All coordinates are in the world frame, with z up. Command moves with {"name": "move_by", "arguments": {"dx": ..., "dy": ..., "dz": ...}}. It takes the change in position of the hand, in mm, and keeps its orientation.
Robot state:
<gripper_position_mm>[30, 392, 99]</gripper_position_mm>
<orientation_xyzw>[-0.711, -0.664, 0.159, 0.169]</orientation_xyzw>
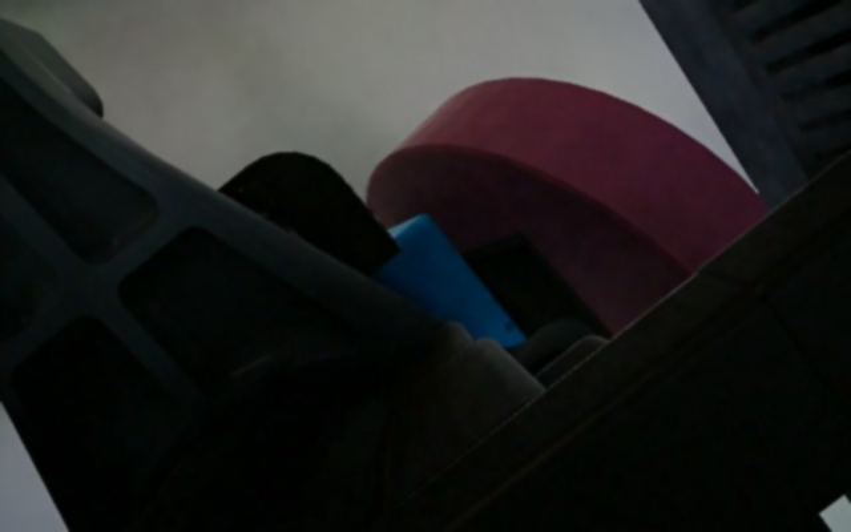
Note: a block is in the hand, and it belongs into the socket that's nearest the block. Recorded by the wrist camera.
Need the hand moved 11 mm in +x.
{"name": "move_by", "arguments": {"dx": 11, "dy": 0, "dz": 0}}
